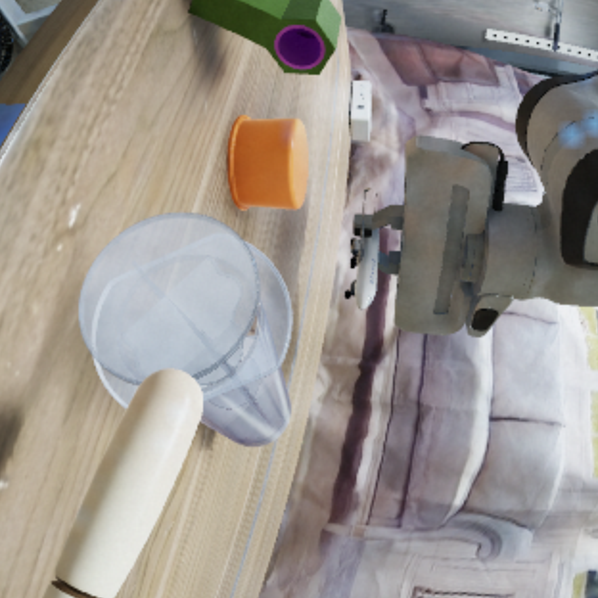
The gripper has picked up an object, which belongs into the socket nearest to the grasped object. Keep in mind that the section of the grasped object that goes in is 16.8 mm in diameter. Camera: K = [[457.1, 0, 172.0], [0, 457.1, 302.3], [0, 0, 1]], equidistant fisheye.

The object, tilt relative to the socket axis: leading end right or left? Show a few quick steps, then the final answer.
Leading end at (182, 373)
30 mm back along its center line: (129, 488)
If it were straight, that would be at (136, 491)
The difference has a component of 7.3 px left
At about 4.56 px/mm, that's 7.3 / 4.56 = 1.6 mm
Its rear end leans asin(1.6 / 30) = 3° that way, so its leading end points right
So: right
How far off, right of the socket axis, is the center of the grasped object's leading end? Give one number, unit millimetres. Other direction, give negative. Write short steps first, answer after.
Leading end at (182, 373), socket at (299, 47)
Gap along the axis ≈ 165.2 mm
Pushed straight in, it lands at (297, 53)
Its miss has a component of 0.1 px left
Scale that way ≈ 2.14 px/mm
Offset = 0.1 / 2.14 = 0.0 mm
So: 0.0
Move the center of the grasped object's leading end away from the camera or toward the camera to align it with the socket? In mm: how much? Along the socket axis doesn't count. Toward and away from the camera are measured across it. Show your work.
Leading end at (182, 373), socket at (299, 47)
Gap along the axis ≈ 165.2 mm
Pushed straight in, it lands at (297, 53)
Its miss has a component of 6.0 px away from the camera
Scale that way ≈ 1.8 px/mm
Offset = 6.0 / 1.8 = 3.3 mm
So: toward, 3.3 mm
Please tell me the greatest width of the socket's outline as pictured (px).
44 px
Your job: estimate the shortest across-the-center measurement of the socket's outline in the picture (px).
37 px
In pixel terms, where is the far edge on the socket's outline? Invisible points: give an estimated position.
(293, 64)
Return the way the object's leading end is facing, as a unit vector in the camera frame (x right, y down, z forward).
[0.39, -0.79, 0.48]
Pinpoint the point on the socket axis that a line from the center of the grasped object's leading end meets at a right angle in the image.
(184, 369)
